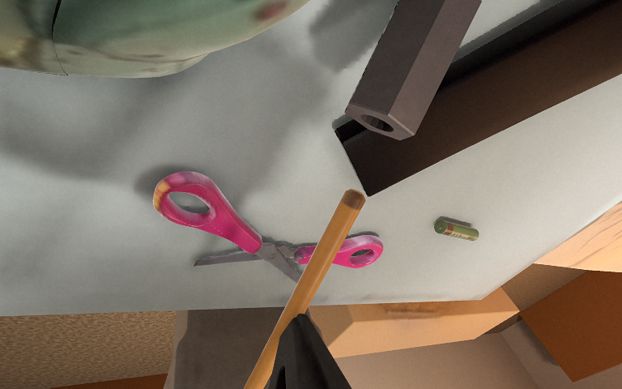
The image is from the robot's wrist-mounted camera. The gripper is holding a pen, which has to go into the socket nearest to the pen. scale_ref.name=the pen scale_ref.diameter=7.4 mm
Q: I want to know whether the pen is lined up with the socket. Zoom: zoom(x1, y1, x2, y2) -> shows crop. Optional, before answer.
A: zoom(240, 20, 490, 270)
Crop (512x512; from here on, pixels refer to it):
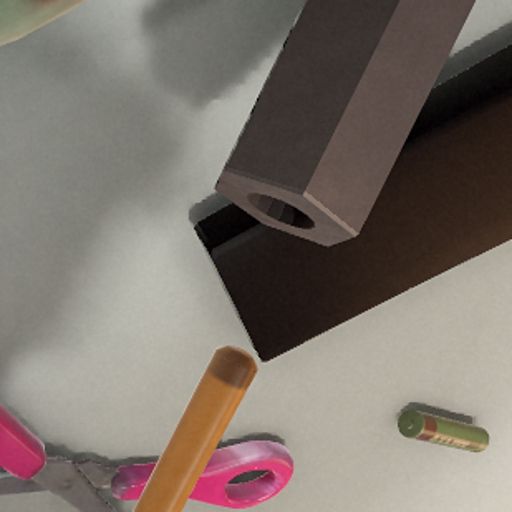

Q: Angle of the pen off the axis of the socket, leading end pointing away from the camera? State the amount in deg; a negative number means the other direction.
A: -15

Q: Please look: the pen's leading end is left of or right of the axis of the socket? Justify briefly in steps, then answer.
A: Leading end at (240, 352), socket at (280, 211)
Gap along the axis ≈ 22.0 mm
Pushed straight in, it lands at (303, 225)
Its miss has a component of 26.9 px right
Scale that way ≈ 6.5 px/mm
Offset = 26.9 / 6.5 = 4.1 mm
So: right
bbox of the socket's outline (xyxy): [247, 193, 315, 229]
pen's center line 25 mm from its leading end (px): (174, 478)
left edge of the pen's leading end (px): (219, 341)
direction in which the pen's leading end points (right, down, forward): [0.40, -0.86, -0.31]
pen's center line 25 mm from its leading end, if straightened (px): (170, 492)
